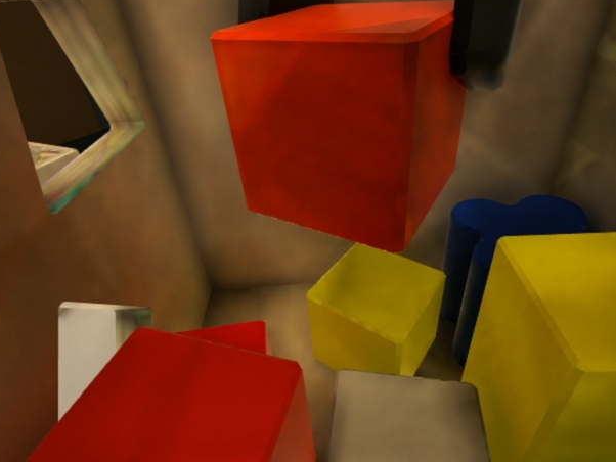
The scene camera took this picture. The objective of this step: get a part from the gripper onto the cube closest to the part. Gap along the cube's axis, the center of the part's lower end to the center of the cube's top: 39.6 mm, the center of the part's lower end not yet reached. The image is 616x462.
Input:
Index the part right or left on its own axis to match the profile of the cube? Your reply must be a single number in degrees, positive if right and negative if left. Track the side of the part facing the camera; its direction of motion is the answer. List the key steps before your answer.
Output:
Across its leading end, its midline runs from (290, 175) to (432, 208)
Matched to the cube, that would run from (294, 172) to (429, 212)
So it's rolled about 6° right
So: -6
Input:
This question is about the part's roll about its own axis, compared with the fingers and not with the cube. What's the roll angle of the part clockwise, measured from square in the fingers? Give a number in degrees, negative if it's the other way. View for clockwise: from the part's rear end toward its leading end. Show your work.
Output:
Across its leading end, its midline runs from (290, 175) to (432, 208)
Square in the fingers, that would run from (287, 177) to (434, 205)
So it's rolled about 4° clockwise
So: 4
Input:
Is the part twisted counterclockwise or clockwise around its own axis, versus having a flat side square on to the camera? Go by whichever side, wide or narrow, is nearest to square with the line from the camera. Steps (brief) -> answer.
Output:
Across its leading end, its midline runs from (290, 175) to (432, 208)
Square to the camera, that would run from (277, 192) to (435, 187)
So it's rolled about 27° clockwise
So: clockwise
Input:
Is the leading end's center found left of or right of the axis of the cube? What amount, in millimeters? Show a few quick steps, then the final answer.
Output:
Leading end at (354, 190), cube at (376, 282)
Gap along the axis ≈ 39.6 mm
Pushed straight on, it lands at (356, 331)
Its miss has a component of 19.6 px left
Scale that way ≈ 3.91 px/mm
Offset = 19.6 / 3.91 = 5.0 mm
So: 5.0 mm left
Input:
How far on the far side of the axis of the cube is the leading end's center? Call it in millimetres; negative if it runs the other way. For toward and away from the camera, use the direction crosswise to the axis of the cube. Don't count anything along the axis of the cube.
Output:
-16.8
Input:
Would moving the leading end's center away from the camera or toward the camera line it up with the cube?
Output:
away
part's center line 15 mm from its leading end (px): (352, 108)
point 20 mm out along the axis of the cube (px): (378, 223)
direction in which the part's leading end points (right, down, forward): [0.08, 0.82, 0.56]
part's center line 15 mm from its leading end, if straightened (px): (352, 108)
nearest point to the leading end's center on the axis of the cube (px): (380, 150)
